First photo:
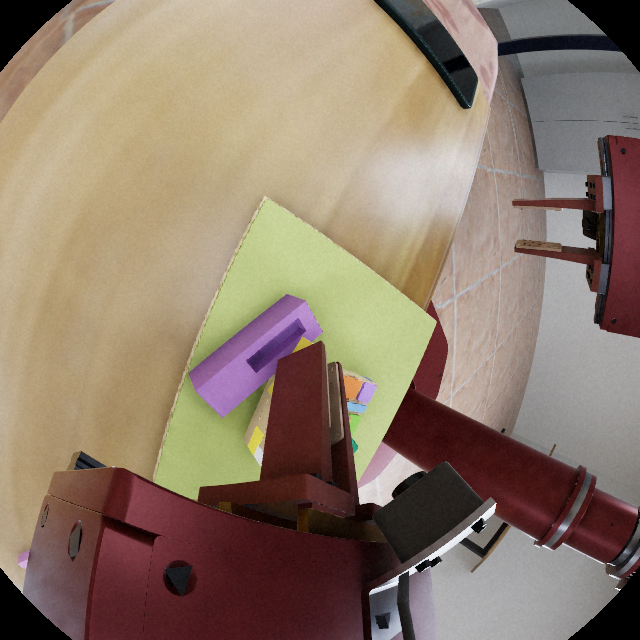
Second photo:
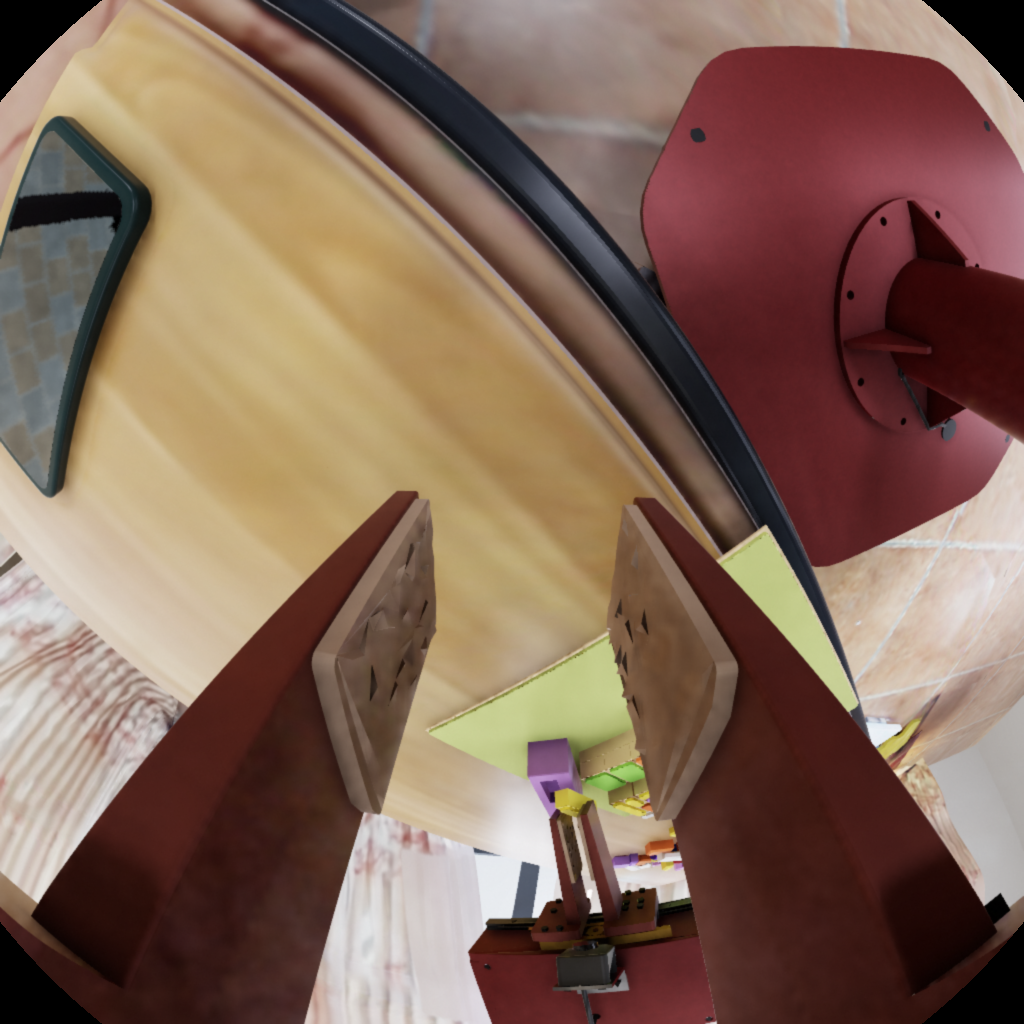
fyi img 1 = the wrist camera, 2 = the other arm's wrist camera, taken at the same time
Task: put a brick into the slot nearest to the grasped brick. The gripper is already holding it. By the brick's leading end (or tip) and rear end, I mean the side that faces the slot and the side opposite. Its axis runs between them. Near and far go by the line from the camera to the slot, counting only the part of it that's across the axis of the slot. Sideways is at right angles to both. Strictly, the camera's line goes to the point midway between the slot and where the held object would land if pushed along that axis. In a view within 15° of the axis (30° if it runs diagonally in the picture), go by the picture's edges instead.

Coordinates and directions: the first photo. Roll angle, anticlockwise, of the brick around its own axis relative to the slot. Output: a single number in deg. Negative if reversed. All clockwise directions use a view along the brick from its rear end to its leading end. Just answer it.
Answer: 22
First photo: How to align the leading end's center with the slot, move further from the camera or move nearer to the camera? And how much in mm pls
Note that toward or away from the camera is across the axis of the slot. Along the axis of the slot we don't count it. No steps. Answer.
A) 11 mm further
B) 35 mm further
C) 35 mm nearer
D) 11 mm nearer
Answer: D
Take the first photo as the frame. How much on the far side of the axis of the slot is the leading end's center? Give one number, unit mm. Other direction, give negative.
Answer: 11
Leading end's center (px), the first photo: x=290, y=366
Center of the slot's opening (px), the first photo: x=277, y=345
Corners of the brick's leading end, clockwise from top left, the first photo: x=302, y=336, x=313, y=343, x=279, y=395, x=267, y=390
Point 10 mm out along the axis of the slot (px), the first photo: x=286, y=352
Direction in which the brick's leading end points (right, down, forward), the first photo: [-0.51, -0.28, 0.81]
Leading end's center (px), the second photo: x=576, y=796
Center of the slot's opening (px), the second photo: x=553, y=792
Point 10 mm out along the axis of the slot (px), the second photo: x=553, y=808
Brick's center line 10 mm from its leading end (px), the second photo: x=577, y=813
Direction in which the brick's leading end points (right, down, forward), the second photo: [0.00, -0.58, 0.82]
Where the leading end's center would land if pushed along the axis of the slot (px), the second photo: x=575, y=790
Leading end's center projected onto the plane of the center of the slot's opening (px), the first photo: x=287, y=364
